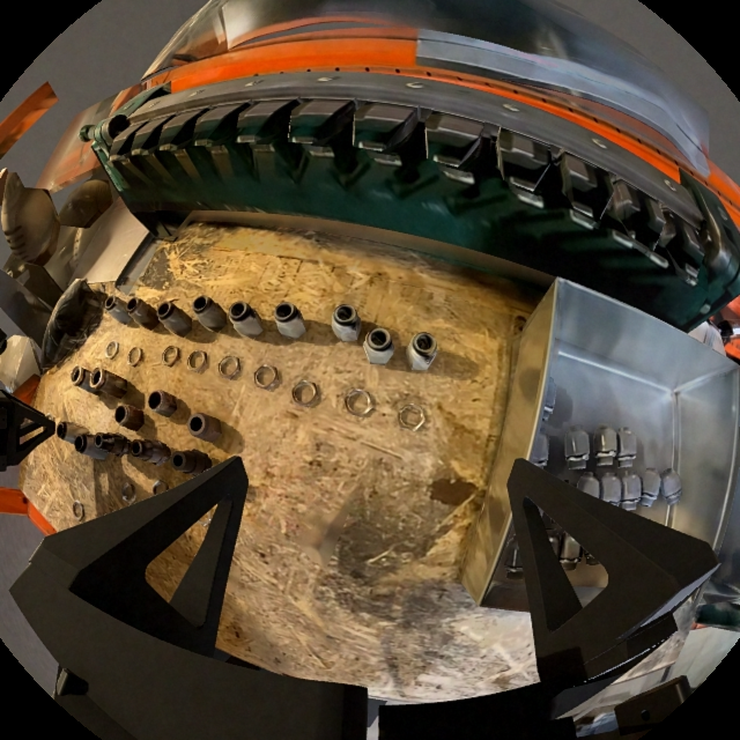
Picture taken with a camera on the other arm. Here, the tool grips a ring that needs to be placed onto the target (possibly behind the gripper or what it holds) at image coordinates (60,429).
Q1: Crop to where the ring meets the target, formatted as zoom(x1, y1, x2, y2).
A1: zoom(0, 370, 120, 490)
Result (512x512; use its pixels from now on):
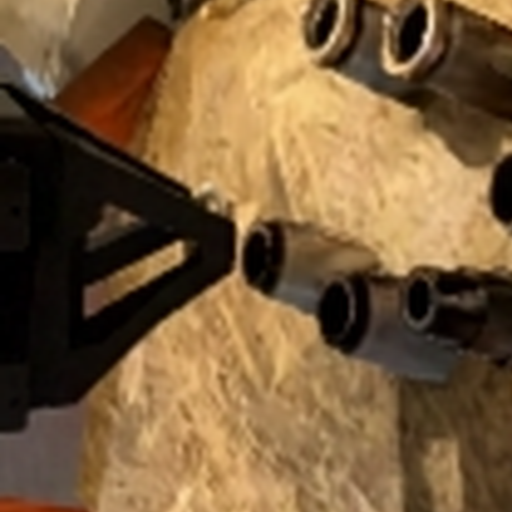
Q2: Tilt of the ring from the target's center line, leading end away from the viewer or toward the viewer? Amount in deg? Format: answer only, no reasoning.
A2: 2° away
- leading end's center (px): [212, 234]
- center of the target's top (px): [256, 253]
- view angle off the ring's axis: 57°
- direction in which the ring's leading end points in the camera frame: [-0.01, 0.33, 0.95]
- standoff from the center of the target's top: 18.7 mm
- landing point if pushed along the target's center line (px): [257, 247]
